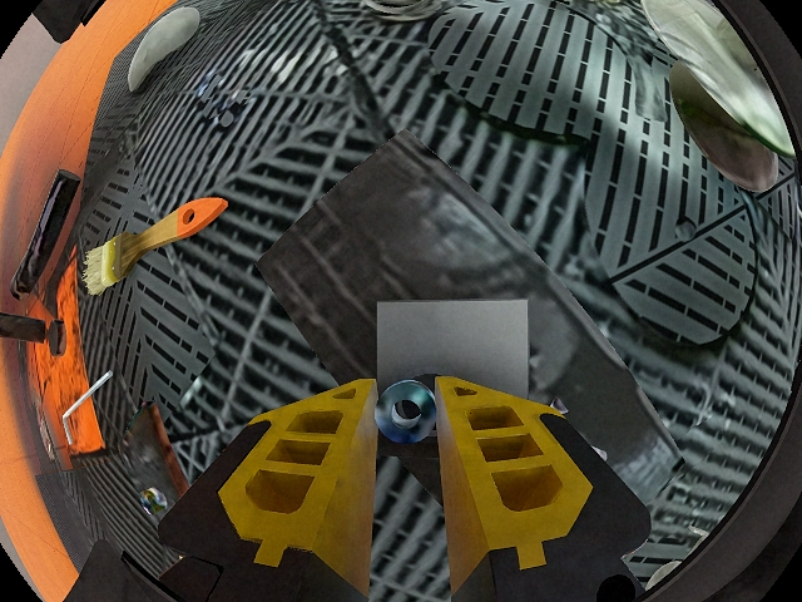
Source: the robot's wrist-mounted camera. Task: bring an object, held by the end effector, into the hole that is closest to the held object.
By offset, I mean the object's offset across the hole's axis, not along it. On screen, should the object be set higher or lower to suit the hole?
lower
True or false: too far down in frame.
False
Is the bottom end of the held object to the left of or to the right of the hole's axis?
left
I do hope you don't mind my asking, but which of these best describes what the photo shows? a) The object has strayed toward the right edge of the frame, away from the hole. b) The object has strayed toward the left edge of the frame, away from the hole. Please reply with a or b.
b
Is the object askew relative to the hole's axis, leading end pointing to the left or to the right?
left
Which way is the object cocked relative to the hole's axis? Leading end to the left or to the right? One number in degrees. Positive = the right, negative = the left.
-5
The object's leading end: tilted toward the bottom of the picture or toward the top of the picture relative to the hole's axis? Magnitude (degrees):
down, 3 deg
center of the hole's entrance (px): [430, 405]
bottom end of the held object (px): [408, 406]
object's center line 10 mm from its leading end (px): [406, 412]
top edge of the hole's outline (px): [430, 373]
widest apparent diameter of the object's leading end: 54 px
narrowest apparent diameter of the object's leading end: 52 px
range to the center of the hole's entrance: 11.5 cm
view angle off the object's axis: 11 deg
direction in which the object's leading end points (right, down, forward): [0.09, 0.14, 0.99]
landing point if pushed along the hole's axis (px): [412, 400]
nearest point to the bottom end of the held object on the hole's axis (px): [427, 411]
